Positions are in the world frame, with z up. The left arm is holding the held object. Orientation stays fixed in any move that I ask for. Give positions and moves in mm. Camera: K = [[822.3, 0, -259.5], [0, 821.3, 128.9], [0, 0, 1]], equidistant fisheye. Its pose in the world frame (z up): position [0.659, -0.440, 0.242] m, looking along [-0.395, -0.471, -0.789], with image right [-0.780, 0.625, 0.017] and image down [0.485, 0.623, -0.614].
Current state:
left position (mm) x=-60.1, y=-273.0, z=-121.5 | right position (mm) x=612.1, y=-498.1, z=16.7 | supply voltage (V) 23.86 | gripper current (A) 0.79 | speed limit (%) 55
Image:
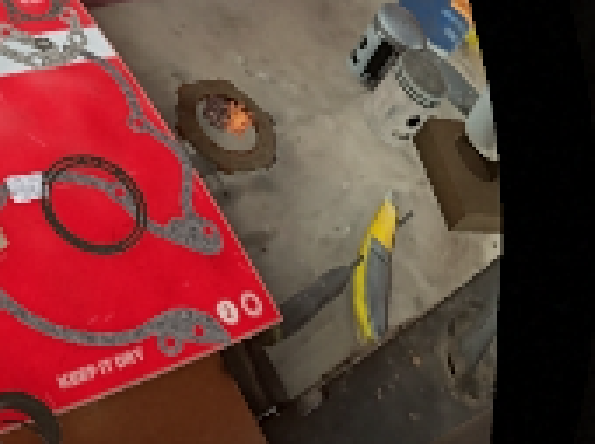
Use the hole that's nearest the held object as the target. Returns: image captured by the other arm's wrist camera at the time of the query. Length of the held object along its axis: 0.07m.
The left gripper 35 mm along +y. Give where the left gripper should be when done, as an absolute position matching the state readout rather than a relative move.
x=-60.1, y=-238.0, z=-121.5
